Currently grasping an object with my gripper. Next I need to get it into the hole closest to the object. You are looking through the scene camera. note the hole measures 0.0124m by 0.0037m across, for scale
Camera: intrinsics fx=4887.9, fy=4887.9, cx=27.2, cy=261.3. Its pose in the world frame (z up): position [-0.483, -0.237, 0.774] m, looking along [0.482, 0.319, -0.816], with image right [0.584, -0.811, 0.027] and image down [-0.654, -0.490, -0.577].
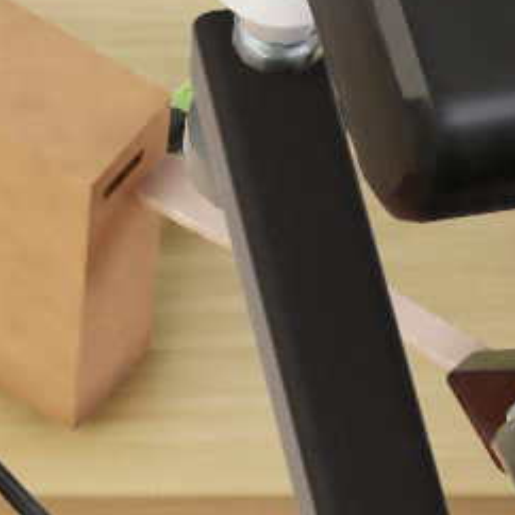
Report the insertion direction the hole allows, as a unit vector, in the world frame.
[0.00, 1.00, 0.00]
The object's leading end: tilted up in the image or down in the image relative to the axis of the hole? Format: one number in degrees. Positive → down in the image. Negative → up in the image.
0
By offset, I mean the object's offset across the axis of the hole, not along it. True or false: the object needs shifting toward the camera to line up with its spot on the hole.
True
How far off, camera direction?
8.7 mm too far from the camera.
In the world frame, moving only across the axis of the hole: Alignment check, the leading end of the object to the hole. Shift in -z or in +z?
+z
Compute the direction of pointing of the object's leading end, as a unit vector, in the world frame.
[0.00, 1.00, 0.00]
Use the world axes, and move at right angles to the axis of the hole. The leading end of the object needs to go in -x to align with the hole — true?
yes
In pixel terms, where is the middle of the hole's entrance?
[124, 174]
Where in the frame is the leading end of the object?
[149, 172]
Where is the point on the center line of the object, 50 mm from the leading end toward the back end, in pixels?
[380, 307]
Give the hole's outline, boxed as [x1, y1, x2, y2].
[103, 148, 144, 200]
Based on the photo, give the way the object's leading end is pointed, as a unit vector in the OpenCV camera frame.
[-0.81, -0.49, 0.32]
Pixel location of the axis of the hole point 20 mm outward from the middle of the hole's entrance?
[216, 228]
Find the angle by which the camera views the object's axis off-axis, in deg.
72°
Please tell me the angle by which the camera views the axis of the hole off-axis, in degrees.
72°
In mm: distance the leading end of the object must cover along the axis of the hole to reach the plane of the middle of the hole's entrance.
1.0 mm
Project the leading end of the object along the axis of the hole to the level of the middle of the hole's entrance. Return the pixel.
[144, 169]
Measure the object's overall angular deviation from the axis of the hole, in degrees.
0°
